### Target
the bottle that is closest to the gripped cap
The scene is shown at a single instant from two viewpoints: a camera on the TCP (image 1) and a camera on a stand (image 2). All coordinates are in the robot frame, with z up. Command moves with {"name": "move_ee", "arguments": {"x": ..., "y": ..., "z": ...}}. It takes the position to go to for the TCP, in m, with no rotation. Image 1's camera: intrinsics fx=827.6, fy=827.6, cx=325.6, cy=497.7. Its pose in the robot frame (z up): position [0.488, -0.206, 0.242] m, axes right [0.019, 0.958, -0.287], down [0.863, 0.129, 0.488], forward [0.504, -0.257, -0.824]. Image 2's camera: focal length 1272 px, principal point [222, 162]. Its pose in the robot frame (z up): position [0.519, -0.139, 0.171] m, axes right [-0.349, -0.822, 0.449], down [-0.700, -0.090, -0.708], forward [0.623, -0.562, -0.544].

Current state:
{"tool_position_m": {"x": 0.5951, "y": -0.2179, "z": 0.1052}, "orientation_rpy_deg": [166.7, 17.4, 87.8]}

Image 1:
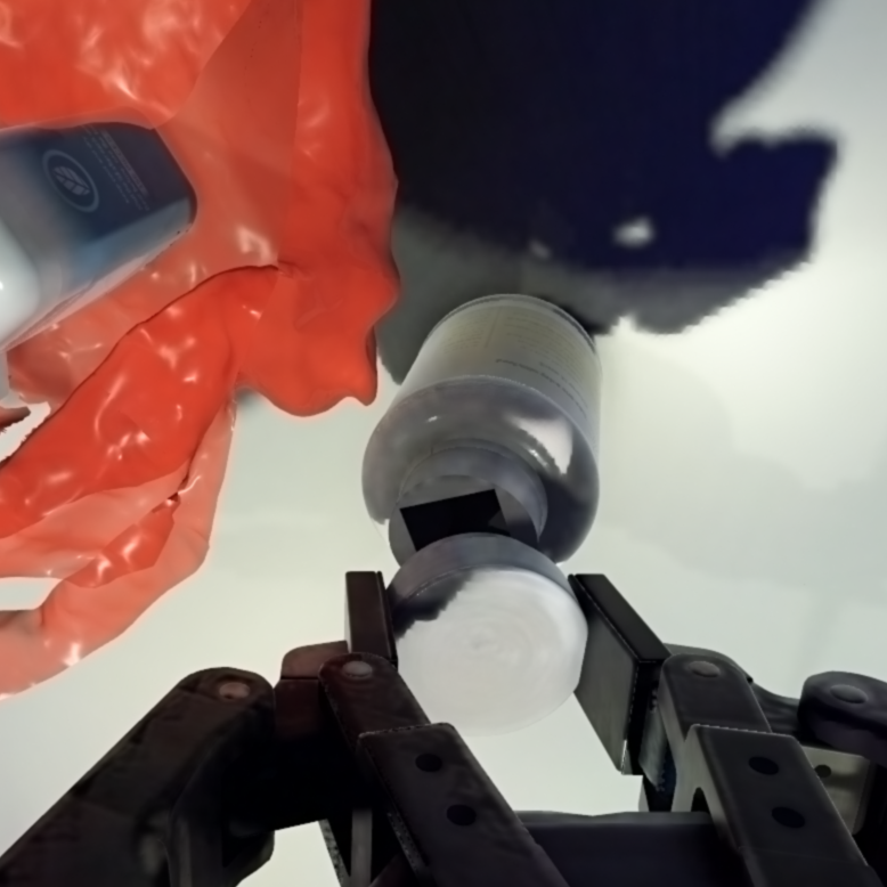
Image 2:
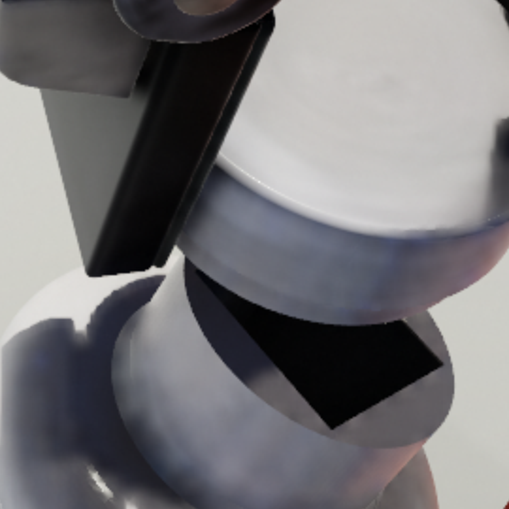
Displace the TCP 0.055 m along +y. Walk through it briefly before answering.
Now at {"x": 0.5951, "y": -0.2179, "z": 0.1052}
Move by {"x": 0.0000, "y": 0.0550, "z": 0.0000}
x: 0.5951 + 0.0000 = 0.5951
y: -0.2179 + 0.0550 = -0.1629
z: 0.1052 + 0.0000 = 0.1052
Answer: {"name": "move_ee", "arguments": {"x": 0.5951, "y": -0.1629, "z": 0.1052}}
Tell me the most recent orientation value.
[166.7, 17.4, 87.8]
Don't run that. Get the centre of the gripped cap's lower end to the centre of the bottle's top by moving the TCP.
{"name": "move_ee", "arguments": {"x": 0.5867, "y": -0.2225, "z": 0.0928}}
